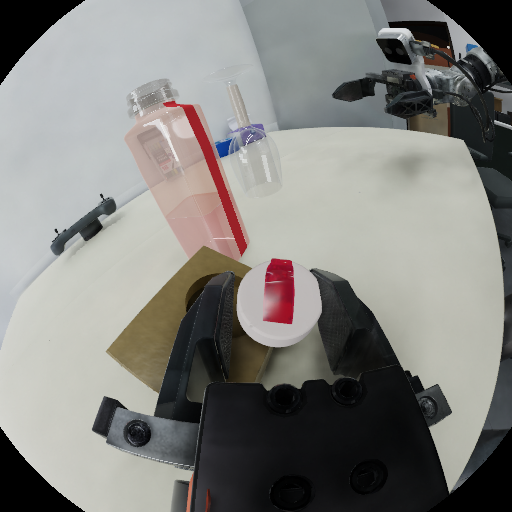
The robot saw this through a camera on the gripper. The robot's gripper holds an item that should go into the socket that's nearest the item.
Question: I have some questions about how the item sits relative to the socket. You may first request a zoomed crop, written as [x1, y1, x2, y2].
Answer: [90, 170, 340, 420]
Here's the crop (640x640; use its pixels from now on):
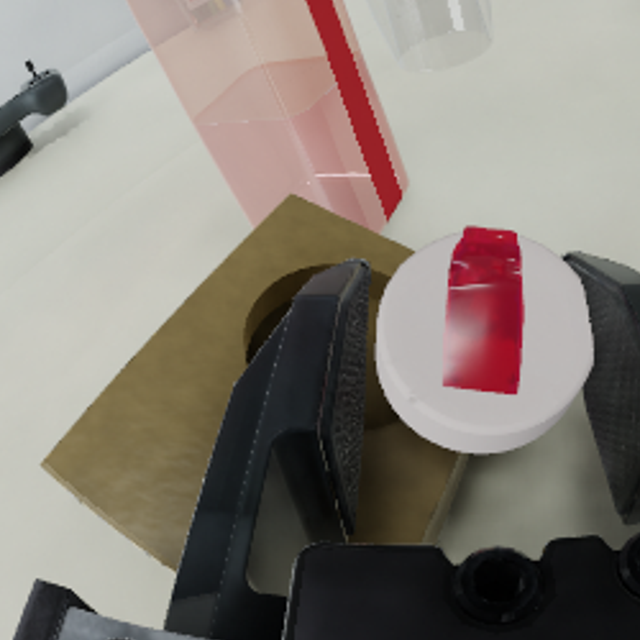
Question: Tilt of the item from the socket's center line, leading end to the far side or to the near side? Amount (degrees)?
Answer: 17.1 deg to the far side
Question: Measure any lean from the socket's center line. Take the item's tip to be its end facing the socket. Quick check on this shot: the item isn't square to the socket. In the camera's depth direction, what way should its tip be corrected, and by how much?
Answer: Toward the camera, 17.1°
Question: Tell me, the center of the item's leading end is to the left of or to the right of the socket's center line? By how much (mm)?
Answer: 26.1 mm right
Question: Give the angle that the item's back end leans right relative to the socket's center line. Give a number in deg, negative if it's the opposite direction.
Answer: -7.4
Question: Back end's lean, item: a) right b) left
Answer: b
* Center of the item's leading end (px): (481, 350)
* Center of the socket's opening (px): (345, 339)
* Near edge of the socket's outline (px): (306, 424)
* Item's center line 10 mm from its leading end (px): (487, 331)
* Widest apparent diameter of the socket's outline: 201 px
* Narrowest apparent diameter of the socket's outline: 166 px
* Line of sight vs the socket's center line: 34.0 deg
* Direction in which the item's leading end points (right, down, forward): [-0.01, 0.54, 0.84]
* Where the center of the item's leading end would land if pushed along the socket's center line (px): (467, 376)
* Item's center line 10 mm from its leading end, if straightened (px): (497, 320)
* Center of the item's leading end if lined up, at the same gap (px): (350, 311)
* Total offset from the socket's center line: 26.1 mm
